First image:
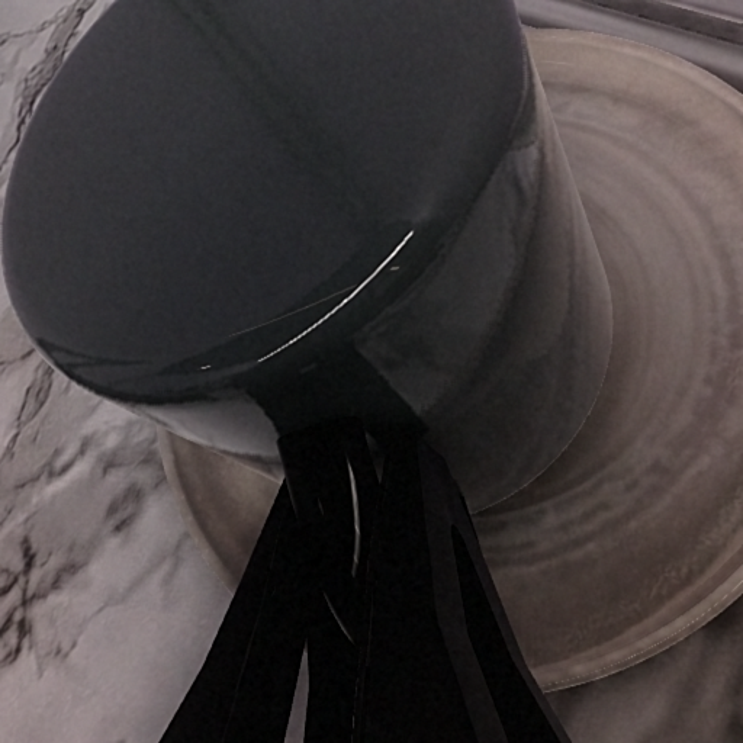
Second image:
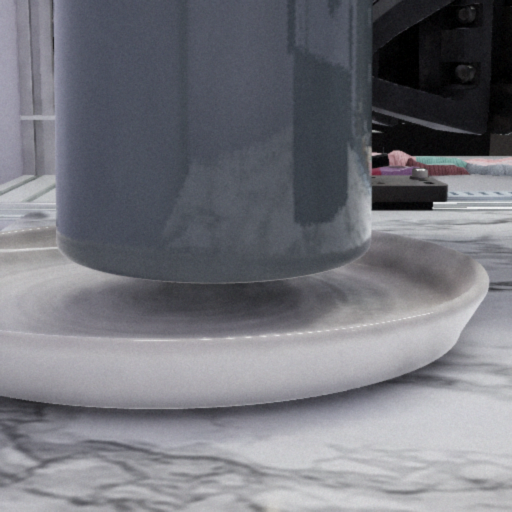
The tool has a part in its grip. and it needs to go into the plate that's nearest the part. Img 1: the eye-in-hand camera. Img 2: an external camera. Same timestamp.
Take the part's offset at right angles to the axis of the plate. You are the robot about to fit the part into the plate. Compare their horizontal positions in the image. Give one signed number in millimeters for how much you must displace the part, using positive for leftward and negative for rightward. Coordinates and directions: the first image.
-6 mm
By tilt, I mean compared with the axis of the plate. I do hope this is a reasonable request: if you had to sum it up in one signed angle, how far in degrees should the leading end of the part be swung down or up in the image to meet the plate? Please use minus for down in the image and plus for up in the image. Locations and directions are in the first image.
+2°
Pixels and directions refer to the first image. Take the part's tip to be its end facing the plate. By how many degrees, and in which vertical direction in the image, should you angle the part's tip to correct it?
2° up
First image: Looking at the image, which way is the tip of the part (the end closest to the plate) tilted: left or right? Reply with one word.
right
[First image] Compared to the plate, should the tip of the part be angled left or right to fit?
Left.
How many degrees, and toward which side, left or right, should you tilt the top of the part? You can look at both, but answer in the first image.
3 degrees, right
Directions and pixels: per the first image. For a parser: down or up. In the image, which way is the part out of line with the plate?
down
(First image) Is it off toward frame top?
No
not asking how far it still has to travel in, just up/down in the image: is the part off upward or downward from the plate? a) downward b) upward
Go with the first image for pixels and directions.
a
